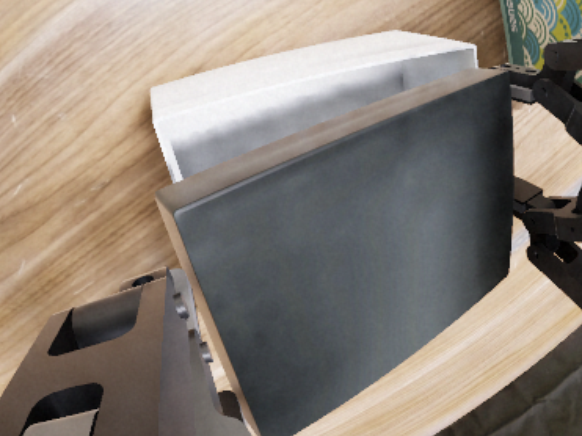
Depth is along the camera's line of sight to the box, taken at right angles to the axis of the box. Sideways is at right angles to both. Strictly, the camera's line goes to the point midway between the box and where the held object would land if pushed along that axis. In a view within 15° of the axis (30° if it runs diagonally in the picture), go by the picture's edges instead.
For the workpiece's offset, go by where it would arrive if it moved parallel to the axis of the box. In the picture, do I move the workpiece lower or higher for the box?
Move it higher in the picture.
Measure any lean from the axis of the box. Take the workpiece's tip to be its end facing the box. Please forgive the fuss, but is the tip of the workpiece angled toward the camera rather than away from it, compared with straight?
Yes
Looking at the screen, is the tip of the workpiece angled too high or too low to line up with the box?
Too low
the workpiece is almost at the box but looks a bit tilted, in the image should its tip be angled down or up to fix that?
its tip should be angled up.
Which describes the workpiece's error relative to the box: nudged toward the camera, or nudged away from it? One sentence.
It's nudged away from the camera.
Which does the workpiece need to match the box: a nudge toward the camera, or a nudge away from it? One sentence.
It needs a nudge toward the camera.
